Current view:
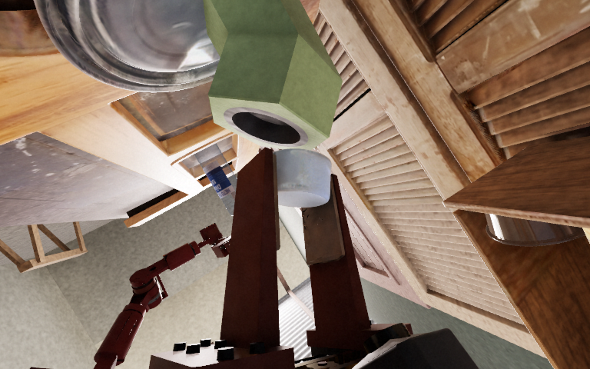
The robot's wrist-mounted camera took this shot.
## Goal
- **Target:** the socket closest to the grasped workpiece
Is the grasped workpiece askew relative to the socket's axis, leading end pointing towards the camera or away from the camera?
Away
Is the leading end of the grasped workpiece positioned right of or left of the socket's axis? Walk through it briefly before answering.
Leading end at [298, 164], socket at [266, 129]
Gap along the axis ≈ 11.8 mm
Pushed straight in, it lands at [304, 140]
Its miss has a component of 39.0 px right
Scale that way ≈ 2.13 px/mm
Offset = 39.0 / 2.13 = 18.3 mm
Answer: Right
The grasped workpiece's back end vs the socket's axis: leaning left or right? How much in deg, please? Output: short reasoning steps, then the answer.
Leading end at [298, 164]
10 mm back along its center line: [296, 184]
If it were straight, that would be at [292, 184]
The difference has a component of 3.4 px right
At about 2.17 px/mm, that's 3.4 / 2.17 = 1.6 mm
Its back end leans asin(1.6 / 10) = 9° that way, so its leading end points left
Answer: 9° right
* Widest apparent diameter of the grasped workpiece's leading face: 67 px
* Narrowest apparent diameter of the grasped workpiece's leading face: 28 px
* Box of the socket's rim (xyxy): [231, 111, 300, 144]
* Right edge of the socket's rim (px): [300, 139]
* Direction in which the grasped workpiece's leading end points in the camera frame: [0.06, -0.94, 0.33]
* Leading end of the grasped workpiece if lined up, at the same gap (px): [259, 153]
